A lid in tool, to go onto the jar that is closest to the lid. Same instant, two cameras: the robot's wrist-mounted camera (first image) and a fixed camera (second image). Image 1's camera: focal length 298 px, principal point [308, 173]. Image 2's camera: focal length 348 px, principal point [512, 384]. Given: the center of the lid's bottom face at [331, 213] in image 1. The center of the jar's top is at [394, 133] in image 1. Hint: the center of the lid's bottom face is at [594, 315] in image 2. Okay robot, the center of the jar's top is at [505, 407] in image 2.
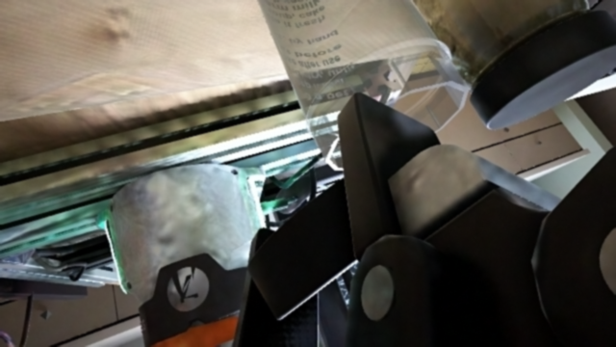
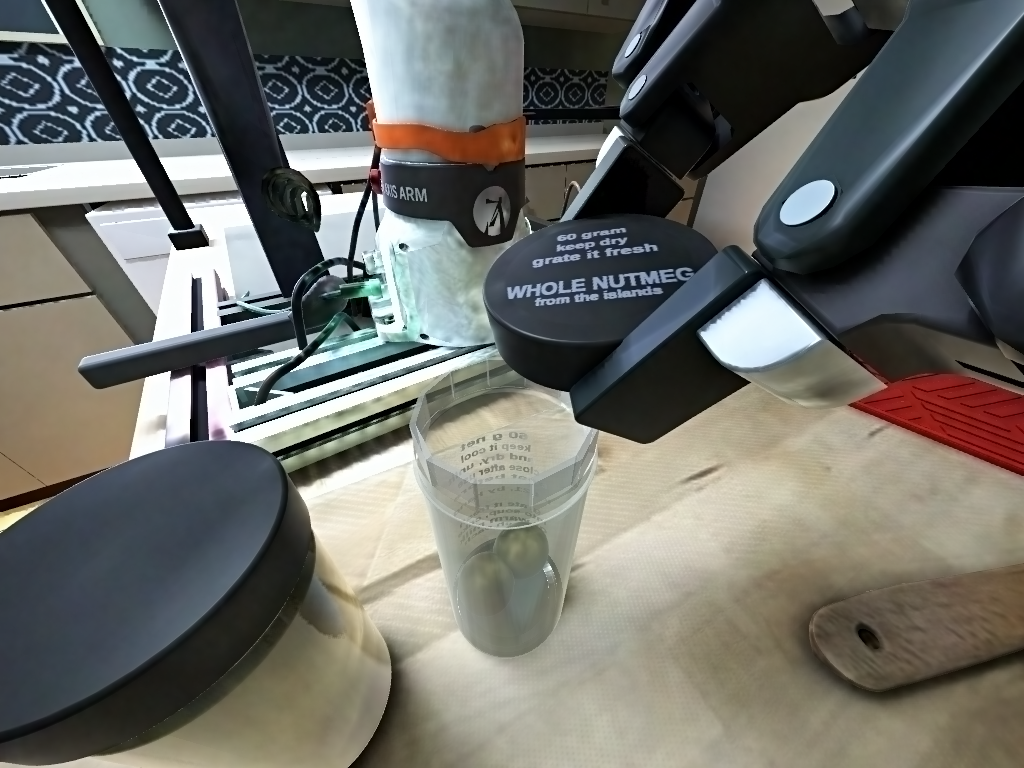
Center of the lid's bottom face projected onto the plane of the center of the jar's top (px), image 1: [310, 161]
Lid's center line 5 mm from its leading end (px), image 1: [342, 228]
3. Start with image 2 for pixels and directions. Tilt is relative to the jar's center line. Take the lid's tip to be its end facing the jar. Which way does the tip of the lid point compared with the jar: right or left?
Right
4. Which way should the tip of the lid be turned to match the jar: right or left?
Left
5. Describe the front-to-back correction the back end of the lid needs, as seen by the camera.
Leaning away from the camera
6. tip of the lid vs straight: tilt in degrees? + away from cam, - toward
+12°
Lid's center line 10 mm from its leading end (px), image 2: [593, 279]
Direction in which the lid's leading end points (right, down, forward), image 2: [0.19, 0.65, 0.73]
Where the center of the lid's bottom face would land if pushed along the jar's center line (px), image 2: [586, 368]
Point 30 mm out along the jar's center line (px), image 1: [445, 228]
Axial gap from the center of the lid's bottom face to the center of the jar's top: 16 mm
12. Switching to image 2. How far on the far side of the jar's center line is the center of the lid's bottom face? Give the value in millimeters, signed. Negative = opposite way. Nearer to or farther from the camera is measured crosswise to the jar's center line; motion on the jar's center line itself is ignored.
19
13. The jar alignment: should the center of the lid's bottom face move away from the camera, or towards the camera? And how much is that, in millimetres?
19 mm towards
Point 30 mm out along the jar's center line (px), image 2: [502, 287]
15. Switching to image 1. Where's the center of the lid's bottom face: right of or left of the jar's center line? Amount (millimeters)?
25 mm left
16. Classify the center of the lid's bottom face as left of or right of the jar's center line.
Left
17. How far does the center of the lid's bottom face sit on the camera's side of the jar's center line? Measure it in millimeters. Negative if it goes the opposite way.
10
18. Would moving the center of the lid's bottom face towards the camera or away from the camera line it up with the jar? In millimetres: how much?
10 mm away
